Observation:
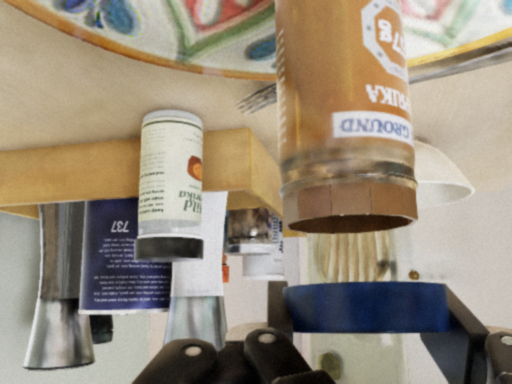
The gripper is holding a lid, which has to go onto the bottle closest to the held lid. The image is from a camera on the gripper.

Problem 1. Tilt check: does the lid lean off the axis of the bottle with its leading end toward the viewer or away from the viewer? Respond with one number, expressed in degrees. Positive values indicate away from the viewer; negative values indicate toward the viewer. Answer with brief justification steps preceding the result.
If it were straight, the lid would be seen about 90° from end-on
It's seen about 86° from end-on
Its back end leans 90 - 86 = 4° toward the viewer, so its leading end points away from the viewer
Answer: 4
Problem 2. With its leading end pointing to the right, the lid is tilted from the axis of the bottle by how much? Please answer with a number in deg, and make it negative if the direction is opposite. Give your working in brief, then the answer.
Leading end at (361, 287)
10 mm back along its center line: (363, 319)
If it were straight, that would be at (363, 319)
The difference has a component of 0.1 px to the right
At about 3.24 px/mm, that's 0.1 / 3.24 = 0.0 mm
Its back end leans asin(0.0 / 10) = 0° that way
Answer: 0
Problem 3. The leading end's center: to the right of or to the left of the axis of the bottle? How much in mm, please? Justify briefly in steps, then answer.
Leading end at (361, 287), bottle at (348, 226)
Gap along the axis ≈ 20.5 mm
Pushed straight on, it lands at (357, 224)
Its miss has a component of 9.4 px to the right
Scale that way ≈ 3.05 px/mm
Offset = 9.4 / 3.05 = 3.1 mm
Answer: Right, 3.1 mm
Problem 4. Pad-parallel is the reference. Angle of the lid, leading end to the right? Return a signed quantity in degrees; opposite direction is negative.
-1
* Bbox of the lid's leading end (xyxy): [282, 281, 446, 292]
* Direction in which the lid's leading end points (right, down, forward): [-0.01, -0.96, 0.26]
